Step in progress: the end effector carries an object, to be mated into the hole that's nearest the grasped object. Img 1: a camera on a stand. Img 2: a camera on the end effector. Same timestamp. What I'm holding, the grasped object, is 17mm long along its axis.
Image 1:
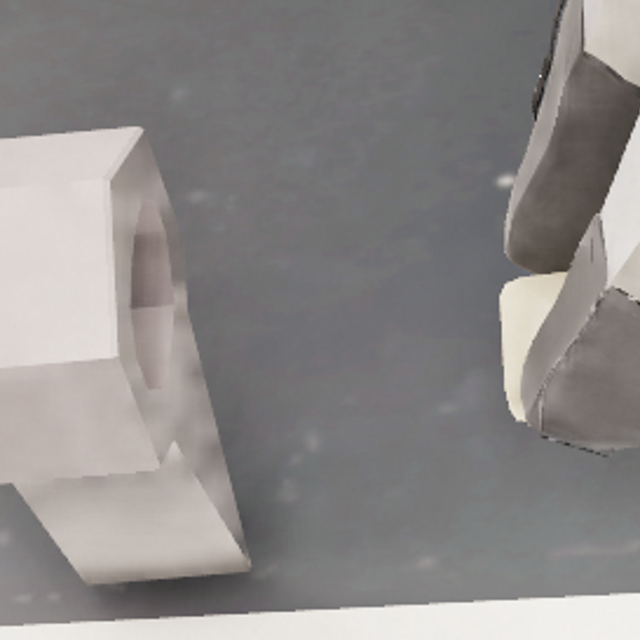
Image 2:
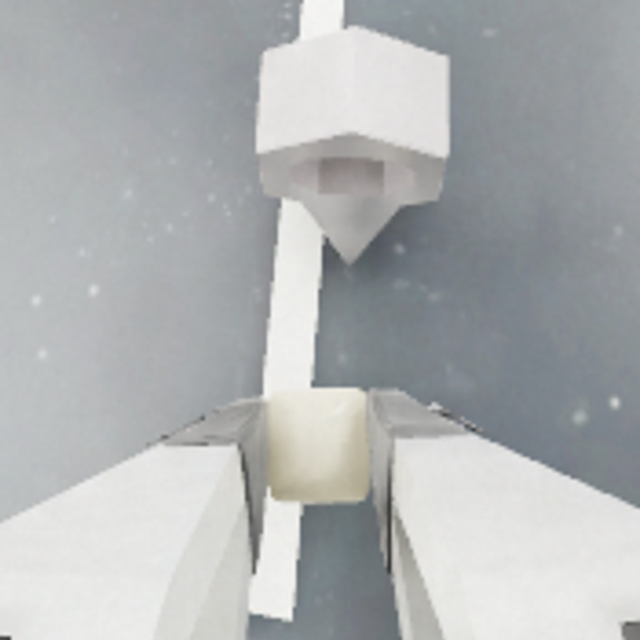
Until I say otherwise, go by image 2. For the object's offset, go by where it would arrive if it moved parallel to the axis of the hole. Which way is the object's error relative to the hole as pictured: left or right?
Left

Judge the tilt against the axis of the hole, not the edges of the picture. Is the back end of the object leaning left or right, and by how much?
Right, 4°

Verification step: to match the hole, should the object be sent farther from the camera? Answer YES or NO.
NO

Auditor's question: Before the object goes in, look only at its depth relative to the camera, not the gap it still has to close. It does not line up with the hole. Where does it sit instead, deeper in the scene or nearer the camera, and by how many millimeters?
Deeper in the scene, 7.9 mm
